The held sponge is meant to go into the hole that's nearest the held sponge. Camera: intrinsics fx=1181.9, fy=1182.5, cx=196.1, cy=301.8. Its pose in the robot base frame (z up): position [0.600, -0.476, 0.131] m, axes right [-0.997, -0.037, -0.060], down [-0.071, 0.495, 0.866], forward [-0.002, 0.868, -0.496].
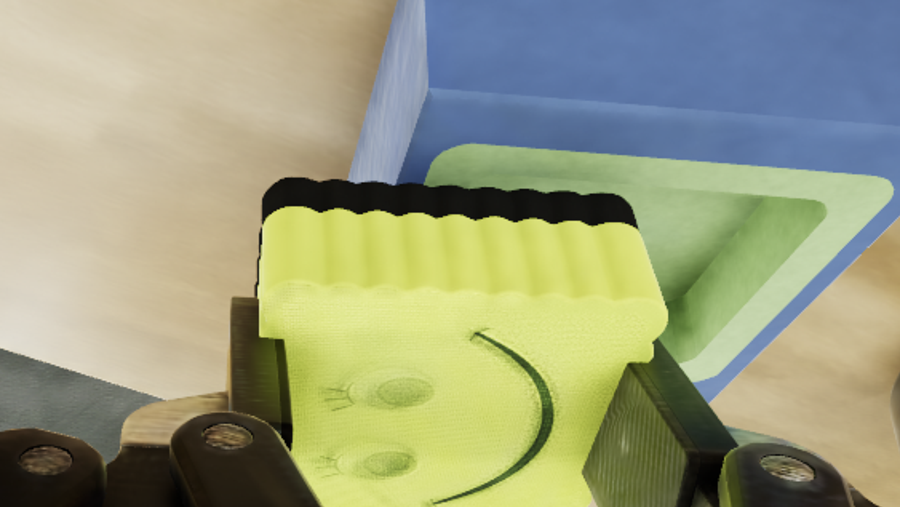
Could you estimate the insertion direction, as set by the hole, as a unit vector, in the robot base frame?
[0.00, 0.00, -1.00]
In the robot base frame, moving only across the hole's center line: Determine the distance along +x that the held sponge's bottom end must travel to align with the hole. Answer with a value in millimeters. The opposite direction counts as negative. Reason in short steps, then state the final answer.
Move right ≈ 26.0 mm, along [-0.95, -0.30, 0.00]
Move to the far side ≈ 13.4 mm, along [-0.30, 0.95, 0.00]
x: 26.0 × -0.95 + 13.4 × -0.3 = -28.7 mm
Answer: -28.7
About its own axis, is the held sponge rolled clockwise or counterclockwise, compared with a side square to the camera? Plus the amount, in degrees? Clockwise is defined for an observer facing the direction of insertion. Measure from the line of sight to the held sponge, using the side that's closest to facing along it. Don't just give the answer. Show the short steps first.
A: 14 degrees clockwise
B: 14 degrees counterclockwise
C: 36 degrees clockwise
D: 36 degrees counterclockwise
Across its leading end, its midline runs from [252, 307] to [591, 325]
Square to the camera, that would run from [255, 337] to [597, 294]
So it's rolled about 14° clockwise
Answer: A
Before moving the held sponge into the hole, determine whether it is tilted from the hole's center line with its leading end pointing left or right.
Left
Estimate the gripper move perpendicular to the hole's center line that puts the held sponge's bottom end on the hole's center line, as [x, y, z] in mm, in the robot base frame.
[-28.8, 5.1, 0.0]
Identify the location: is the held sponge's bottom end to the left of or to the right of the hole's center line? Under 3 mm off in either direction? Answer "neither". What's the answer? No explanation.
Left
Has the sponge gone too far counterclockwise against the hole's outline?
Yes
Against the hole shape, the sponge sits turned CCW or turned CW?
CCW
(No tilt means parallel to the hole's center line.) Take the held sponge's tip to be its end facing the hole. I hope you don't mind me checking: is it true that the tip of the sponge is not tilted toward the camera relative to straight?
Yes
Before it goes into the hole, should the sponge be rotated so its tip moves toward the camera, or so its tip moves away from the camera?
It should be rotated so its tip moves toward the camera.
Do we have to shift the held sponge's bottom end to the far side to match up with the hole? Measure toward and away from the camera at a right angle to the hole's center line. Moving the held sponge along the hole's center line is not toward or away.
Yes
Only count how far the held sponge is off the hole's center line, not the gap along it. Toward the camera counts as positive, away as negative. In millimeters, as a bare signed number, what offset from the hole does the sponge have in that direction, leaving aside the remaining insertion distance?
13.4
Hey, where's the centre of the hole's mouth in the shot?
[594, 281]
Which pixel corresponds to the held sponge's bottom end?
[421, 316]
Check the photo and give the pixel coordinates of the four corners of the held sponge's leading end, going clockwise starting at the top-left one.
[263, 172], [640, 191], [551, 435], [243, 418]
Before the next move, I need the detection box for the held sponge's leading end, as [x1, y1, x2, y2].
[243, 172, 640, 435]
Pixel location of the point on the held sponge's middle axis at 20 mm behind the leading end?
[434, 418]
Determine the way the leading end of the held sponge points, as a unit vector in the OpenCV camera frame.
[0.05, -0.69, 0.72]
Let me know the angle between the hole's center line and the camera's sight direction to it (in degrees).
60 degrees
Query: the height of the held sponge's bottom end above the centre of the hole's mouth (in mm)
11.6 mm
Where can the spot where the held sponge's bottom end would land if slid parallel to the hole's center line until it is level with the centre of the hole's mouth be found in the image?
[419, 251]
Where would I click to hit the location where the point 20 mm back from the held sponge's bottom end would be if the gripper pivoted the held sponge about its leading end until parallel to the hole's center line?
[426, 440]
